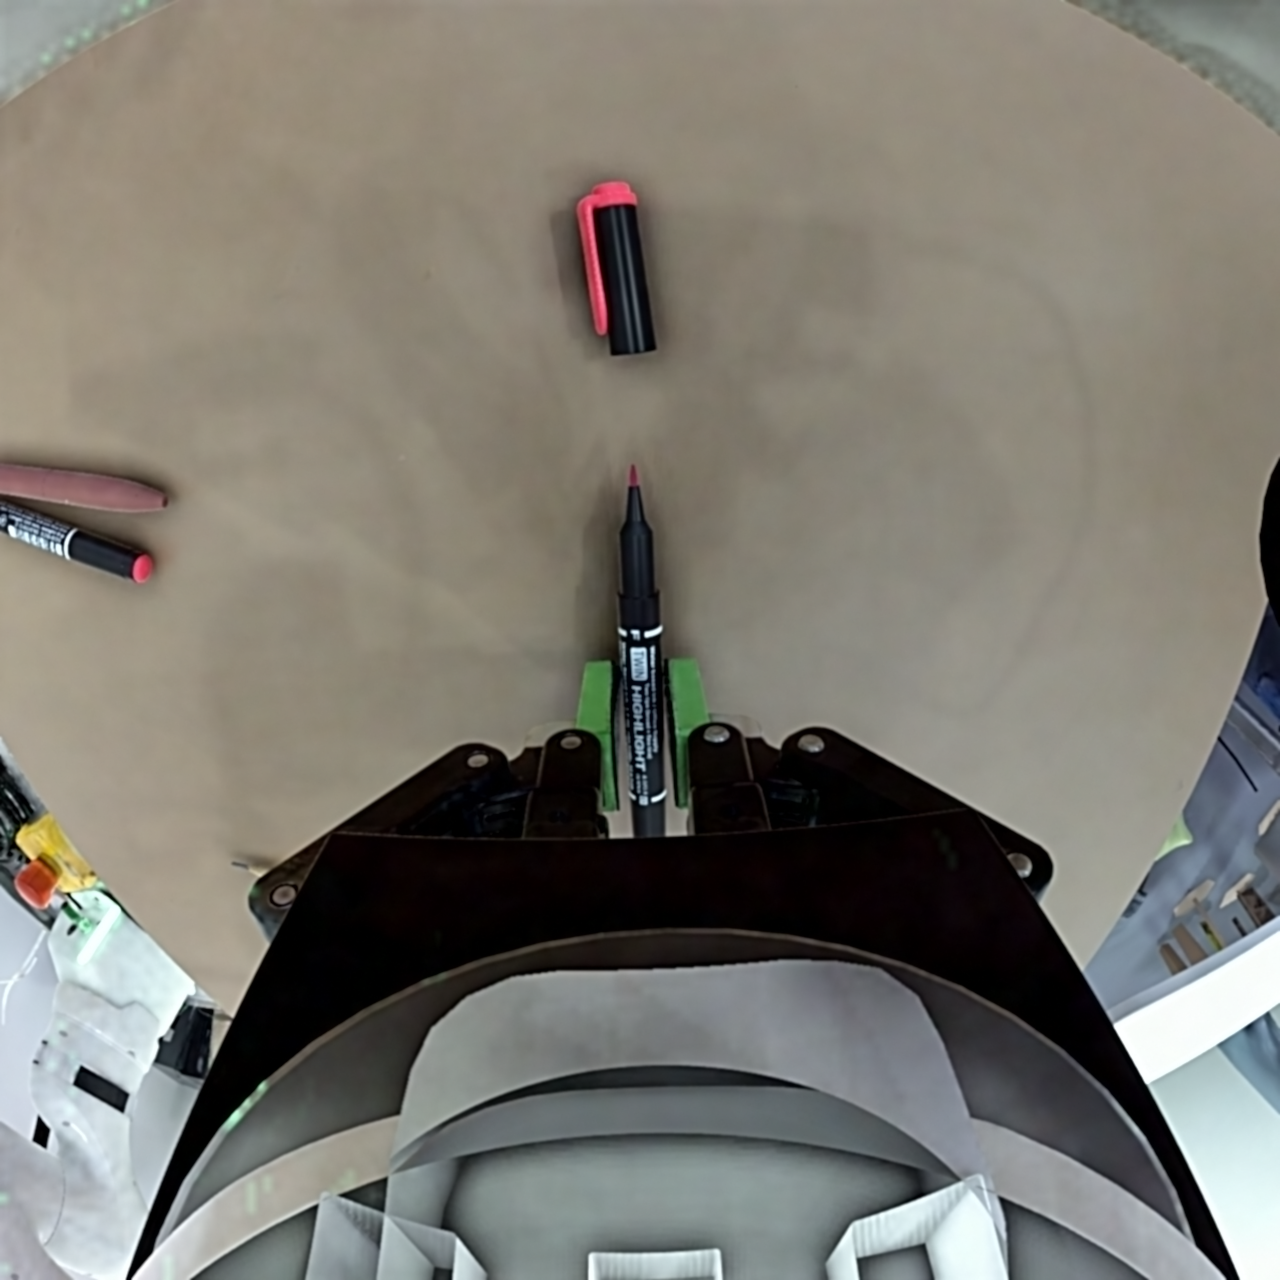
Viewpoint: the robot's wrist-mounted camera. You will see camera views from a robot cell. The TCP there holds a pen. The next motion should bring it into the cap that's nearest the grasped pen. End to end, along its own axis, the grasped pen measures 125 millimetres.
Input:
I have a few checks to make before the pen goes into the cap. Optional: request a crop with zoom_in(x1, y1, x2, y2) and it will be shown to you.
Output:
zoom_in(440, 300, 770, 630)
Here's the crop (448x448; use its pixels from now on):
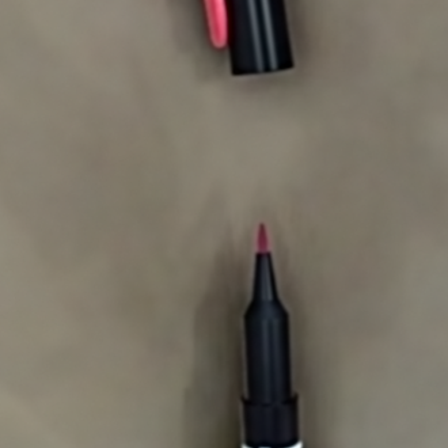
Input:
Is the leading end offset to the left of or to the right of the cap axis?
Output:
Left
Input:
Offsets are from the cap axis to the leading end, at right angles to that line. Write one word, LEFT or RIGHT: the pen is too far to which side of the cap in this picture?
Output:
LEFT
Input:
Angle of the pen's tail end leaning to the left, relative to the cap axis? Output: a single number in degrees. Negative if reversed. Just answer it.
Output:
5
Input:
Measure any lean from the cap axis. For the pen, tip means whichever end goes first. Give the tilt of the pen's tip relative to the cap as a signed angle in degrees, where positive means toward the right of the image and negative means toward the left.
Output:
+5°
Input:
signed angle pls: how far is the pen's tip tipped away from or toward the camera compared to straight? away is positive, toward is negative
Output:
+7°
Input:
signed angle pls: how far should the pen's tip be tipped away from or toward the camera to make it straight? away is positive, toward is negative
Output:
-7°
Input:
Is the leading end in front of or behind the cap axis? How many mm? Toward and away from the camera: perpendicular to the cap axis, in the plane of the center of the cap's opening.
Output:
Hard to tell from this view: somewhere between 4.0 mm in front and 12.0 mm behind. A closer look or another angle would help.
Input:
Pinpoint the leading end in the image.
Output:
(261,223)
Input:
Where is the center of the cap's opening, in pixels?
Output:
(263,71)
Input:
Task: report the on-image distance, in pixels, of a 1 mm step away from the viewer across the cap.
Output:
0.4
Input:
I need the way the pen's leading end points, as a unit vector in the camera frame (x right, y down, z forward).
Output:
[-0.04, -0.92, -0.38]
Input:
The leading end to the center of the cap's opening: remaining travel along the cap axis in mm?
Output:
25.9 mm
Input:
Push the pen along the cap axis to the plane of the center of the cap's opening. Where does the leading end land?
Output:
(240,75)
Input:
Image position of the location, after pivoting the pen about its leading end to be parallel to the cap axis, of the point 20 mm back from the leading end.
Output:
(276,329)
